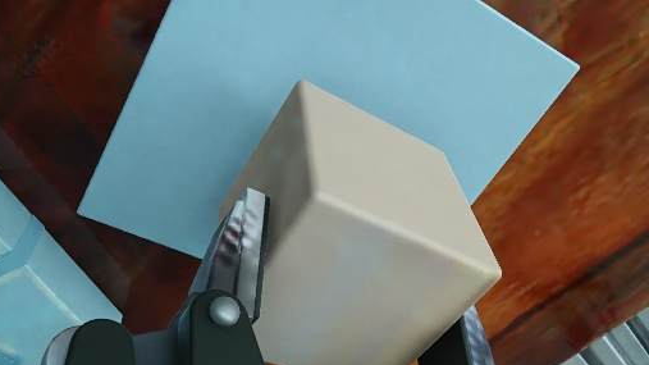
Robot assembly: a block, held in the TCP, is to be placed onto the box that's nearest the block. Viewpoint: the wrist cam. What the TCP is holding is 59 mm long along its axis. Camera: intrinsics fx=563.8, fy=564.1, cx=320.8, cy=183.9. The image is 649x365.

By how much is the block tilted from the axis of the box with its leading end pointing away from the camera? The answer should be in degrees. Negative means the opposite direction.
-5

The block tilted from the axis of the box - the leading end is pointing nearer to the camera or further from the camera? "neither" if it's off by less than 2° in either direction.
Nearer
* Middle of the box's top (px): (326, 141)
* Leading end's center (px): (329, 179)
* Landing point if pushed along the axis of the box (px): (318, 140)

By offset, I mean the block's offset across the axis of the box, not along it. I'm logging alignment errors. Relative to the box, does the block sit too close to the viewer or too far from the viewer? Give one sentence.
It sits too close to the viewer.
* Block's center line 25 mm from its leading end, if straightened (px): (340, 220)
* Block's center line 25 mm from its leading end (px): (337, 226)

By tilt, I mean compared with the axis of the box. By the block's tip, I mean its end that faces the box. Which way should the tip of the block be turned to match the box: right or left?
Left

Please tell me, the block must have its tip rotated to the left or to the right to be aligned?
To the left.
